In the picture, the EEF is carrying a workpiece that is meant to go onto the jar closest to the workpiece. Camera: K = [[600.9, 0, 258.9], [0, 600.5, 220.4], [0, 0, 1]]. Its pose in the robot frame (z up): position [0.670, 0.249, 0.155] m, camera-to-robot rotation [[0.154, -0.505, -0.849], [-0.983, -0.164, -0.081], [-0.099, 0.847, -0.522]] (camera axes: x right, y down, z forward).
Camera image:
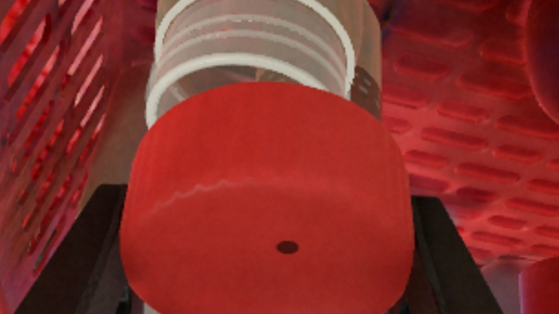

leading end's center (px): [269, 190]
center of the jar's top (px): [244, 133]
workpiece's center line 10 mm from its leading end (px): [266, 240]
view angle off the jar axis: 50.5 deg
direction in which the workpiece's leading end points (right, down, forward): [0.04, -0.78, 0.63]
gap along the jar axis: 12.7 mm
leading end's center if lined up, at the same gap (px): [235, 193]
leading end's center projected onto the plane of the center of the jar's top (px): [275, 128]
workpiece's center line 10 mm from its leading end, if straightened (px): [263, 244]

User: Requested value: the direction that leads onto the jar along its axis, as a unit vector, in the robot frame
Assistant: [0.00, 0.00, -1.00]

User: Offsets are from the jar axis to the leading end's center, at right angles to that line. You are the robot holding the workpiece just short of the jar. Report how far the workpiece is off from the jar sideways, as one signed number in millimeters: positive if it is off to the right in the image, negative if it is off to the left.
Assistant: +5.2 mm

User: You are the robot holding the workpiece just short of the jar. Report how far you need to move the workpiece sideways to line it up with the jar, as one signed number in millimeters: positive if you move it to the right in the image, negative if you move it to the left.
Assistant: -5.2 mm

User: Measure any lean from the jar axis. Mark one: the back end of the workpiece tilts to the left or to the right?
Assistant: right

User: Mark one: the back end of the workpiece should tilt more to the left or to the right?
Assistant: left

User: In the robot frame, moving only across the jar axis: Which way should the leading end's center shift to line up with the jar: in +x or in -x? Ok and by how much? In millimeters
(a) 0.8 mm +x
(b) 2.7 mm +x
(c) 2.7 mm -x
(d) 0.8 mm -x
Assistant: c

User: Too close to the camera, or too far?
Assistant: Too close.

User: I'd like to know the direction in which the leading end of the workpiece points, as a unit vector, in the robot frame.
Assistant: [-0.14, 0.03, -0.99]

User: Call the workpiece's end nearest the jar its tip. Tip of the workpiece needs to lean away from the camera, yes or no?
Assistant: No
